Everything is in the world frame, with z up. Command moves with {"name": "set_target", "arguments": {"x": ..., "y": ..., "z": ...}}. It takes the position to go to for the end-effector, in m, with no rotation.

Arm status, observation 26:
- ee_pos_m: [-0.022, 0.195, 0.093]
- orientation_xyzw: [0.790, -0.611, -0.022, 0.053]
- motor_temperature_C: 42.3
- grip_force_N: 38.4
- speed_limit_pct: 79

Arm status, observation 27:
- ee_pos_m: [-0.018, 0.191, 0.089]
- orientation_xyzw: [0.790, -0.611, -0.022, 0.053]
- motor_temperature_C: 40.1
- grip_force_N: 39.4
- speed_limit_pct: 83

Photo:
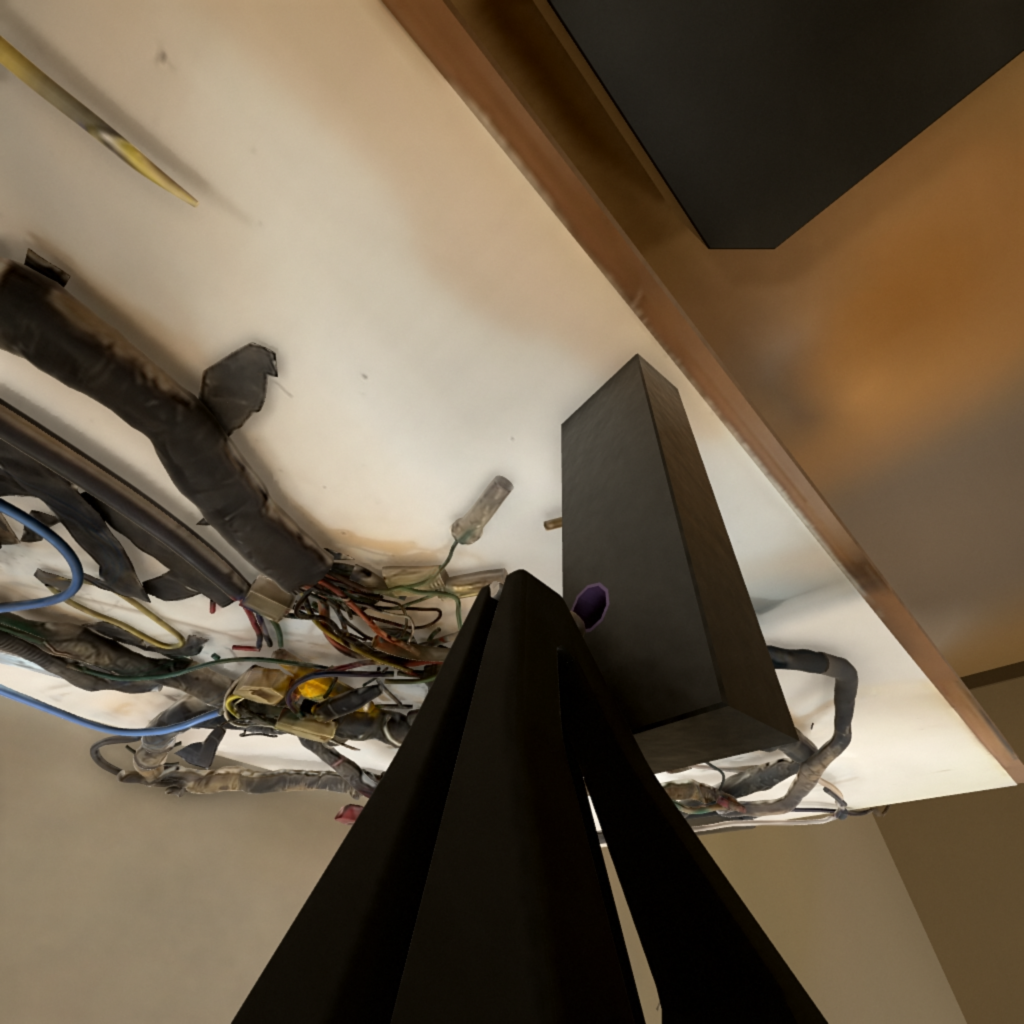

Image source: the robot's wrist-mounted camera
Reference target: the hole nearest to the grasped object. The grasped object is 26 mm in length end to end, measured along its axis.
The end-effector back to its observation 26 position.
{"name": "set_target", "arguments": {"x": -0.022, "y": 0.195, "z": 0.093}}
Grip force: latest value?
39.4 N
